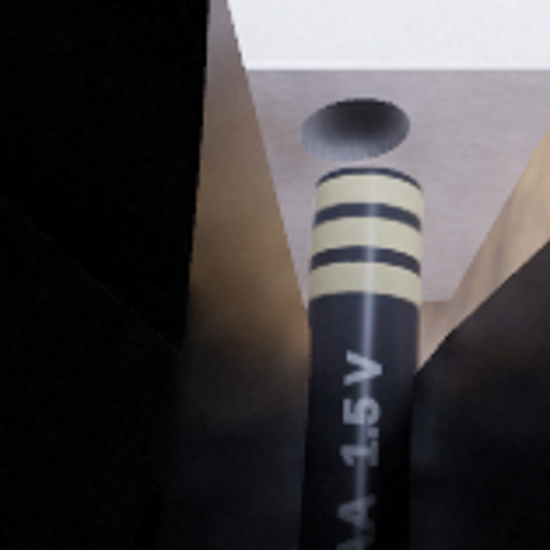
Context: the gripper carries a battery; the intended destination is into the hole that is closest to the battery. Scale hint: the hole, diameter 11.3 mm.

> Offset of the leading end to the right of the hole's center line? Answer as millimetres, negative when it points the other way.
0.8

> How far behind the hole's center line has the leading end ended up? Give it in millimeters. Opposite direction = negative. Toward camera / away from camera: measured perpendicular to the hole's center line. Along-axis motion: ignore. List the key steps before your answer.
Leading end at (369, 177), hole at (355, 132)
Gap along the axis ≈ 7.4 mm
Pushed straight in, it lands at (360, 113)
Its miss has a component of 17.8 px toward the viewer
Scale that way ≈ 5.62 px/mm
Offset = 17.8 / 5.62 = 3.2 mm
=> -3.2

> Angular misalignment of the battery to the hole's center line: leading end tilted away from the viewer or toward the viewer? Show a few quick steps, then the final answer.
If it were straight, the battery would be seen about 60° from end-on
It's seen about 65° from end-on
Its tail end leans 65 - 60 = 5° away from the viewer, so its leading end points toward the viewer
=> Toward

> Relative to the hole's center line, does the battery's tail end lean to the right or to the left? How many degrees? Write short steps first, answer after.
Leading end at (369, 177)
30 mm back along its center line: (354, 511)
If it were straight, that would be at (412, 505)
The difference has a component of 59.0 px to the left
At about 12.48 px/mm, that's 59.0 / 12.48 = 4.7 mm
Its tail end leans asin(4.7 / 30) = 9° that way, so its leading end points to the right
=> 9° left
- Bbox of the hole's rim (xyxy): [299, 98, 410, 161]
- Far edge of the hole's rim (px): (359, 161)
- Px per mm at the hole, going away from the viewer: 5.4
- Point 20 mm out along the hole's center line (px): (378, 314)
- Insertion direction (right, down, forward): [-0.11, -0.88, 0.46]
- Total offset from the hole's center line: 3.3 mm
